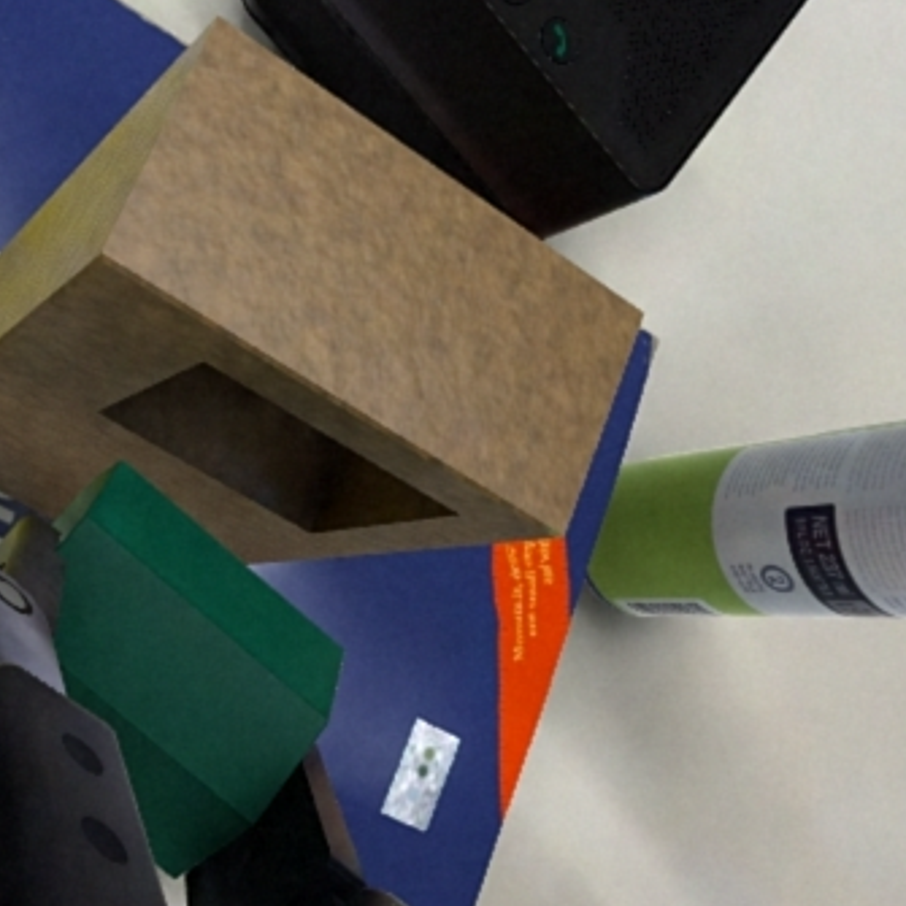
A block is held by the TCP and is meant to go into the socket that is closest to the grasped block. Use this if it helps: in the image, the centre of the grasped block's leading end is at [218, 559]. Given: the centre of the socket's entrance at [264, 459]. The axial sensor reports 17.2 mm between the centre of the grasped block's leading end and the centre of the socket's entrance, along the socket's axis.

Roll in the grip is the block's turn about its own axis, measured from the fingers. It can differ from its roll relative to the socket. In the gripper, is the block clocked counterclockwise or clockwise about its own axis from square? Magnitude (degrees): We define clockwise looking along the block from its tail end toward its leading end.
counterclockwise, 3°
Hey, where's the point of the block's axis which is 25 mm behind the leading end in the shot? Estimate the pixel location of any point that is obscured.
[106, 701]
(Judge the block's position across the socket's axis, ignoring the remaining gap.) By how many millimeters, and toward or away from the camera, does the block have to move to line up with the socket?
3.7 mm away from the camera.
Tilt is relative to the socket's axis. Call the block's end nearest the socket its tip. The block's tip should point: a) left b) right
a
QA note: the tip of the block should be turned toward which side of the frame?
Left
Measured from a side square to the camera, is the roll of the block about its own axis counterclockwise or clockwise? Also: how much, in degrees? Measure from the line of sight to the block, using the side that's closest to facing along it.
clockwise, 11°
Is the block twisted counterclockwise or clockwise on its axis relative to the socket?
counterclockwise
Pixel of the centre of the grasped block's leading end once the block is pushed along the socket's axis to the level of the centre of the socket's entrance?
[265, 450]
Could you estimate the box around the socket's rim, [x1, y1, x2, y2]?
[96, 360, 460, 534]
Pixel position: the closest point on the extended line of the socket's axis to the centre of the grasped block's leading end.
[218, 565]
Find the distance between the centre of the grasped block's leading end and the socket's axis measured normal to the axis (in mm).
3.7 mm
